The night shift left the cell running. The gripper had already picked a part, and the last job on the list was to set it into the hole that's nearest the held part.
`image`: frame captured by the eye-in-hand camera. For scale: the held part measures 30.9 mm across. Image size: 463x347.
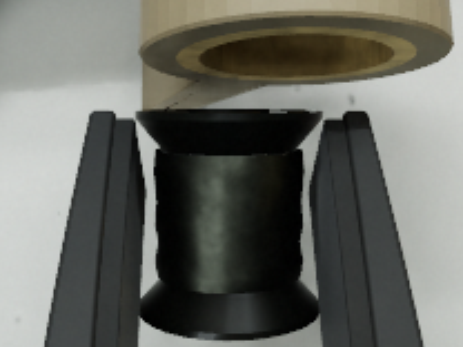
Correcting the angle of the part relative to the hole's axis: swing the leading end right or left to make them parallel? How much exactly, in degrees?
1 degree left
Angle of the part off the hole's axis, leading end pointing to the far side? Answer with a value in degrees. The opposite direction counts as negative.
-9
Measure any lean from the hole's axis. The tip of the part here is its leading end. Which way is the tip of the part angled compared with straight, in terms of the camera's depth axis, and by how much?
Toward the camera, 9°
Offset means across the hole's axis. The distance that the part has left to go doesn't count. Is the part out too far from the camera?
Yes
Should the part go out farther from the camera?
No
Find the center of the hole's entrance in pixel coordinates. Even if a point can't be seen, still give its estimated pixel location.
(296, 58)
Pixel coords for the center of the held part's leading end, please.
(228, 110)
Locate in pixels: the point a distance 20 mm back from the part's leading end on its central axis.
(229, 229)
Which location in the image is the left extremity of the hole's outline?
(198, 60)
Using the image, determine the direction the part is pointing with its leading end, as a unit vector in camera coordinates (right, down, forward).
[0.00, -1.00, -0.03]
